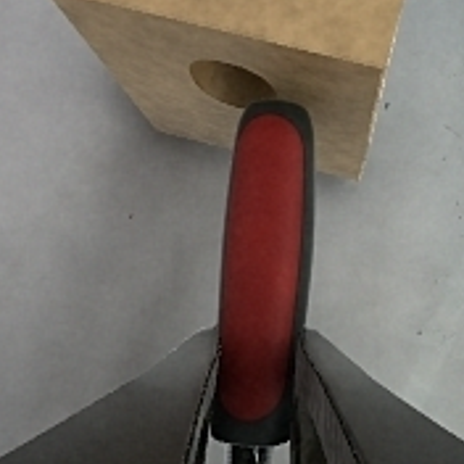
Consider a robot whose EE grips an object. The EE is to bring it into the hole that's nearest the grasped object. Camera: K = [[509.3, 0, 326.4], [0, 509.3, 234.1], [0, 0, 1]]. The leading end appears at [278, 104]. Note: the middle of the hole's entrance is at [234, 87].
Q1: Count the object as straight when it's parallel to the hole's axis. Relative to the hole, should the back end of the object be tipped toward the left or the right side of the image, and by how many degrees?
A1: Toward the left side, 10.3 degrees
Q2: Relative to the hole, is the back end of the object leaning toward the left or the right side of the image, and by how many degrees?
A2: Toward the right side, 10.3 degrees
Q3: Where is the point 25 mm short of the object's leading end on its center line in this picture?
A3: [267, 218]
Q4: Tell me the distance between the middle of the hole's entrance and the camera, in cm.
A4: 11.5 cm
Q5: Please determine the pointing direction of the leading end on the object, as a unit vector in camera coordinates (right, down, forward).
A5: [0.08, -0.98, 0.17]
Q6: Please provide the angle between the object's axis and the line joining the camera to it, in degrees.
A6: 66.3
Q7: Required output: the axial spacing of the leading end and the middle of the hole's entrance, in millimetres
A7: 1
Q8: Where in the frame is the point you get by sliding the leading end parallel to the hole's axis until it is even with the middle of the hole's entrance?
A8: [280, 100]
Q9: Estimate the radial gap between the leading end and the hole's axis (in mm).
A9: 10
